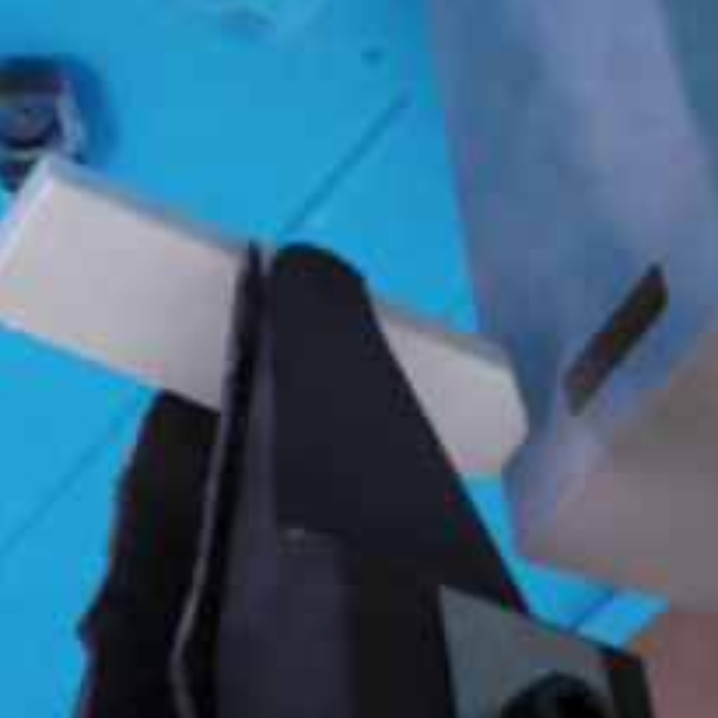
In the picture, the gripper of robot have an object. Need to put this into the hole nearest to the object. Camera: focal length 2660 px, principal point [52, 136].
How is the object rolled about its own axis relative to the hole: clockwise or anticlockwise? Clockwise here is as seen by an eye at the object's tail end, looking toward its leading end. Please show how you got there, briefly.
Across its leading end, its midline runs from [484, 472] to [538, 403]
Matched to the hole, that would run from [482, 465] to [540, 410]
So it's rolled about 12° anticlockwise
=> anticlockwise

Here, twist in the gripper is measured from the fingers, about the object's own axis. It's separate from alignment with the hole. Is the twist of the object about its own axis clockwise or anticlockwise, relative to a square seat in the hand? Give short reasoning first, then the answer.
Across its leading end, its midline runs from [484, 472] to [538, 403]
Square in the fingers, that would run from [482, 465] to [540, 409]
So it's rolled about 12° anticlockwise
=> anticlockwise

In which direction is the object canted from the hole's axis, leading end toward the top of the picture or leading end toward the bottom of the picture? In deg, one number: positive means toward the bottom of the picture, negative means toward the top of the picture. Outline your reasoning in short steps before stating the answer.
Leading end at [511, 438]
30 mm back along its center line: [117, 274]
If it were straight, that would be at [90, 315]
The difference has a component of 47.8 px toward the top of the picture
At about 16.13 px/mm, that's 47.8 / 16.13 = 3.0 mm
Its tail end leans asin(3.0 / 30) = 6° that way, so its leading end points toward the bottom of the picture
=> +6

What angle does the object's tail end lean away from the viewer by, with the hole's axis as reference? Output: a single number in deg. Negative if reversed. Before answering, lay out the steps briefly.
If it were straight, the object would be seen about 64° from end-on
It's seen about 59° from end-on
Its tail end leans 64 - 59 = 5° toward the viewer, so its leading end points away from the viewer
=> -5

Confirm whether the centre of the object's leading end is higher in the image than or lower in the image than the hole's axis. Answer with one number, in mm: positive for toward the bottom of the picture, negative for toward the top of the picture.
+7.9

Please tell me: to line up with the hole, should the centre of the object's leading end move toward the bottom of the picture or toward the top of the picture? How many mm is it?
7.9 mm up

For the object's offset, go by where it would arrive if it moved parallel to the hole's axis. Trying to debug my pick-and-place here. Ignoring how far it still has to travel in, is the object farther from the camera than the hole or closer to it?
Farther

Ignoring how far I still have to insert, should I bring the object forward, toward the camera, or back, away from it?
I should bring it forward.

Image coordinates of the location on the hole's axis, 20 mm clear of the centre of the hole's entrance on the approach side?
[331, 254]

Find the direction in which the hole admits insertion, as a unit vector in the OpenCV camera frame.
[0.92, 0.28, 0.26]

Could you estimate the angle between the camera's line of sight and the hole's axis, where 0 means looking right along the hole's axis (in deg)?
62

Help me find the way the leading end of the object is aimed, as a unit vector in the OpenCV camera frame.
[0.87, 0.37, 0.33]

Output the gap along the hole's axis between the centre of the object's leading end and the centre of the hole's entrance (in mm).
1.5

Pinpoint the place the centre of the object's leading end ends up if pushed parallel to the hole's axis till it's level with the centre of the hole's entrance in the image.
[531, 443]
